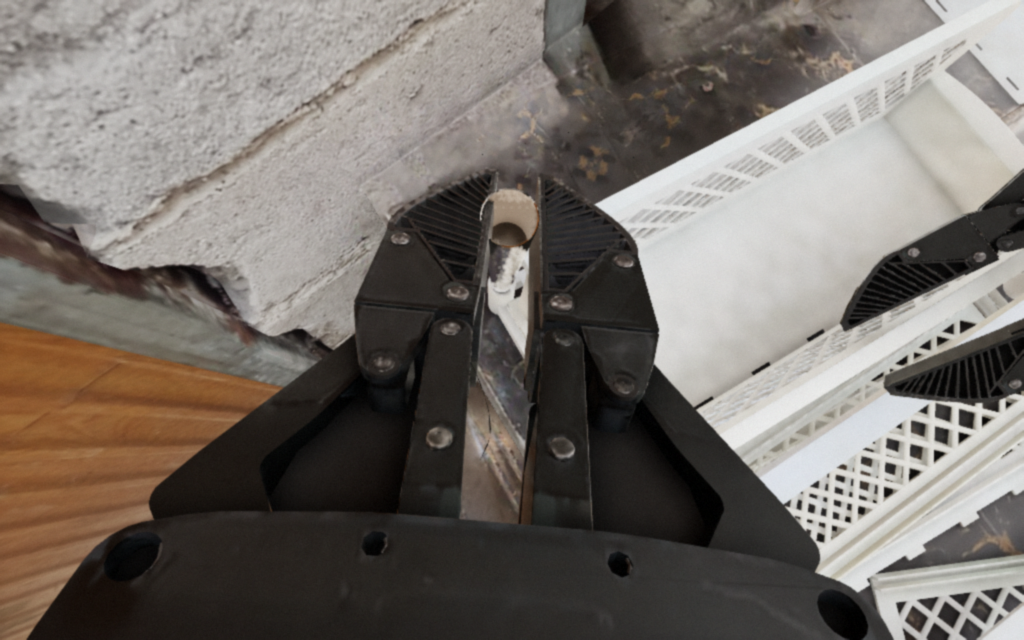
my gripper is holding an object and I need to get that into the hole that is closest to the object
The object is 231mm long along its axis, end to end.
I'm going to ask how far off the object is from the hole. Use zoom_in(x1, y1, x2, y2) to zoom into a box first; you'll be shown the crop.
zoom_in(460, 240, 560, 340)
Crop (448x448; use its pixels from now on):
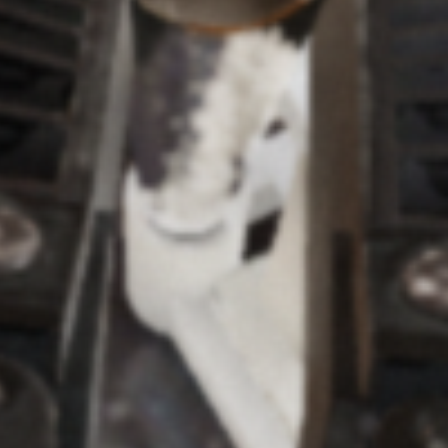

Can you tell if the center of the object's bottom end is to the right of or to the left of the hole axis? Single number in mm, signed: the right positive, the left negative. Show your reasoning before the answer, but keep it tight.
Lower end at x=187, y=184, hole at x=186, y=194
Gap along the axis ≈ 3.6 mm
Pushed straight in, it lands at x=187, y=192
Its miss has a component of 0.7 px to the right
Scale that way ≈ 6.2 px/mm
Offset = 0.7 / 6.2 = 0.1 mm
=> +0.1

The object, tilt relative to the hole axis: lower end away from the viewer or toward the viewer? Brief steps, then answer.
If it were straight, the object would be seen about 18° from end-on
It's seen about 4° from end-on
Its top leans 18 - 4 = 14° toward the viewer, so its lower end points away from the viewer
=> Away

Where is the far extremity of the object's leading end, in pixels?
x=190, y=136

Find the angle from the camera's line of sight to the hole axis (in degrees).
18

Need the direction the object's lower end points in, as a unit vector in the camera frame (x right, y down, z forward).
[-0.03, -0.01, 1.00]

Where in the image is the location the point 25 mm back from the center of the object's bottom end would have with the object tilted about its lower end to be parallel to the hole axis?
x=190, y=131
